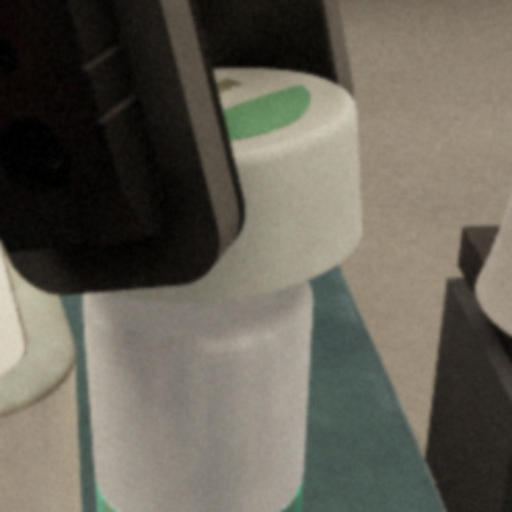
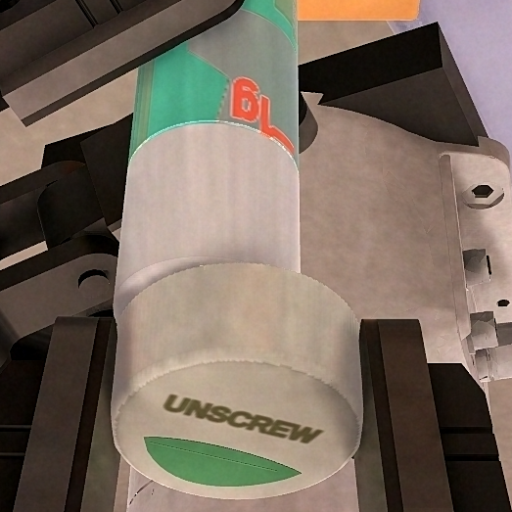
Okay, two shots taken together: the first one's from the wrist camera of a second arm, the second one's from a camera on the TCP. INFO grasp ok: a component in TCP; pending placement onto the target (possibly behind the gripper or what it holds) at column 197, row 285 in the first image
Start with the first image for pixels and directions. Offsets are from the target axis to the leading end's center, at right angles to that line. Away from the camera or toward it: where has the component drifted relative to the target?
Away from it
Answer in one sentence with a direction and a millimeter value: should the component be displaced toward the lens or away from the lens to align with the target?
It should be displaced 4 mm toward the lens.
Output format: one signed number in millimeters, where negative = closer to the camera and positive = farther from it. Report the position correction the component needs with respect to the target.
-4
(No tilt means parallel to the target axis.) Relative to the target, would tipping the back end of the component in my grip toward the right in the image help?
Yes
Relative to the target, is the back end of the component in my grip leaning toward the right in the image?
No
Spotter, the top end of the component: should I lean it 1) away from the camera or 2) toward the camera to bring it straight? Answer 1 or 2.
2
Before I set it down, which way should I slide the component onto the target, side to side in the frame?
Left
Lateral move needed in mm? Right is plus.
-2 mm
